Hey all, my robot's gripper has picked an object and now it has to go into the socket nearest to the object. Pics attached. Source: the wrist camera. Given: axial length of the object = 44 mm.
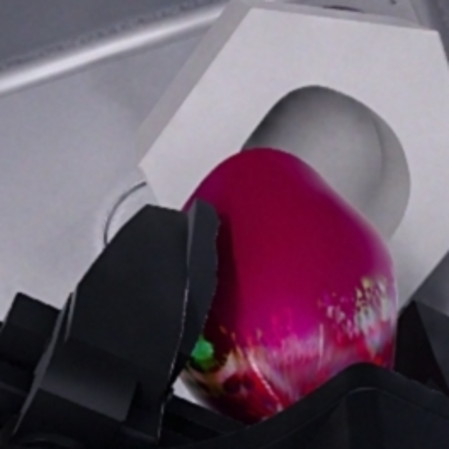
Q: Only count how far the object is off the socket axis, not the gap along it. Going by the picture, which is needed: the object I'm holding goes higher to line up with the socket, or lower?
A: lower
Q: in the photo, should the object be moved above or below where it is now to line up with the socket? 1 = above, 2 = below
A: 2
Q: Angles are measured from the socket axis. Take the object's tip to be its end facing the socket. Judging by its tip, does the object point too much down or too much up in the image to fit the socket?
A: up
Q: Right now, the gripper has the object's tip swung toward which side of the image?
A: Right
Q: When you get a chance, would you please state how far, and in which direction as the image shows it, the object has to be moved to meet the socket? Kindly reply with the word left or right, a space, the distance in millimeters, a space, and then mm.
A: right 21 mm
